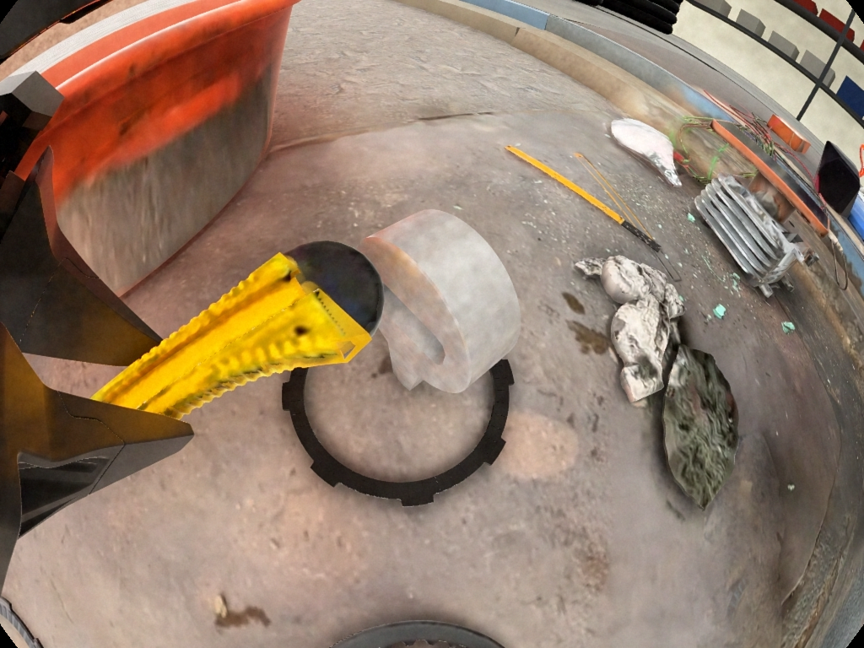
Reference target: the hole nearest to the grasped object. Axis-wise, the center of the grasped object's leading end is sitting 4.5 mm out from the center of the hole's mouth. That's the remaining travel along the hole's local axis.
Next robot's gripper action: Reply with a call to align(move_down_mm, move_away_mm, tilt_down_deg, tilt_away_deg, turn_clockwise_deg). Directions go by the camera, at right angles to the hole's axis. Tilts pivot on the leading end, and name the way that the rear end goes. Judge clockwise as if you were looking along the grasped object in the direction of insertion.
align(21.7, 11.4, 1, -6, 0)
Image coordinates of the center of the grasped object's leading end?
(373, 269)
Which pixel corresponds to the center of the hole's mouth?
(405, 320)
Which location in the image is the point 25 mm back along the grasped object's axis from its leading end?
(310, 305)
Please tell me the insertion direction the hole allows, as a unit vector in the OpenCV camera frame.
[0.74, -0.52, 0.42]
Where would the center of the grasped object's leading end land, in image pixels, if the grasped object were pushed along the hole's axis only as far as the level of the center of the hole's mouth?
(384, 263)
